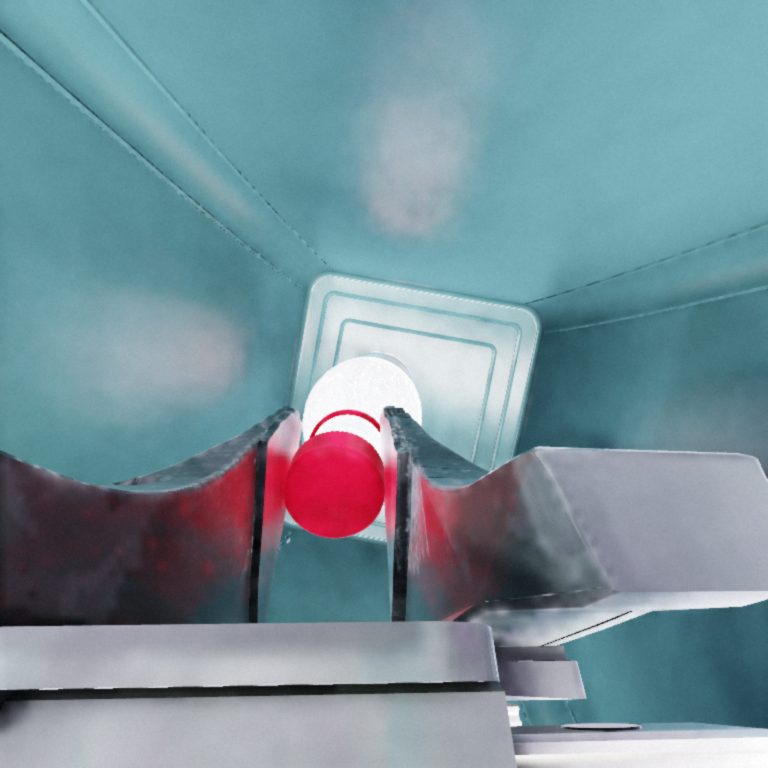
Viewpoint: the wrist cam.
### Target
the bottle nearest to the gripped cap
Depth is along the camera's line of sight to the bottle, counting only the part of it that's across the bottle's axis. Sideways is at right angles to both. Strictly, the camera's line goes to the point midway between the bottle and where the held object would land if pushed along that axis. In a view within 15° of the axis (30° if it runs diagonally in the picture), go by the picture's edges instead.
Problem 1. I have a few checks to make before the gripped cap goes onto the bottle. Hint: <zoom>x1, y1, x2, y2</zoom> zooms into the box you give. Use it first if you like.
<zoom>250, 360, 410, 520</zoom>
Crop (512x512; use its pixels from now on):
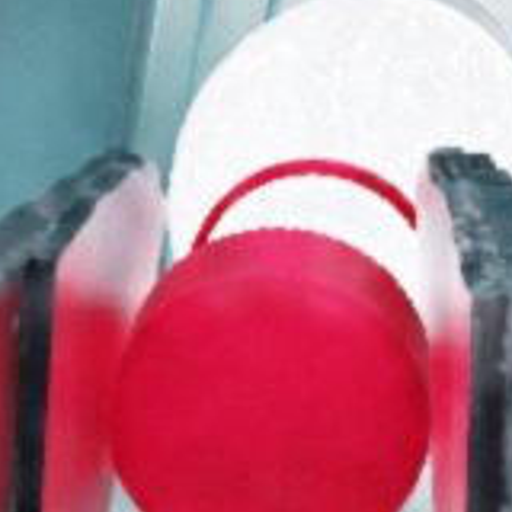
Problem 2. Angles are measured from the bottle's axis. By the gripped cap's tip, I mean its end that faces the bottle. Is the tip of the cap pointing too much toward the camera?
Yes
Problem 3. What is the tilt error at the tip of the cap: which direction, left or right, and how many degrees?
Left, 7°
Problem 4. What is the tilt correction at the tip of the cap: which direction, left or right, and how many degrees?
Right, 7°
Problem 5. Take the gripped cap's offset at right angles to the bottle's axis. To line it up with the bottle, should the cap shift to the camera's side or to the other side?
the camera's side
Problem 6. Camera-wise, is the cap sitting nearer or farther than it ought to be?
farther
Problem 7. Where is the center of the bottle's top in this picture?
[298, 322]
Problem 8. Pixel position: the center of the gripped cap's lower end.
[280, 367]
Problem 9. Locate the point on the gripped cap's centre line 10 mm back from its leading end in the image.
[270, 416]
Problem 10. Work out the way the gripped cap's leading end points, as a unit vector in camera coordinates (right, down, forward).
[-0.02, -0.25, 0.97]
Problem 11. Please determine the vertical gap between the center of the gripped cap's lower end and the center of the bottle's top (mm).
7.7 mm
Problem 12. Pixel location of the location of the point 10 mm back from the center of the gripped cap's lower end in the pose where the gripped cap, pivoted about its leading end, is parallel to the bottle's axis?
[264, 401]
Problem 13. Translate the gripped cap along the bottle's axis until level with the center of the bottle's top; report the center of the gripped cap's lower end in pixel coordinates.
[291, 344]
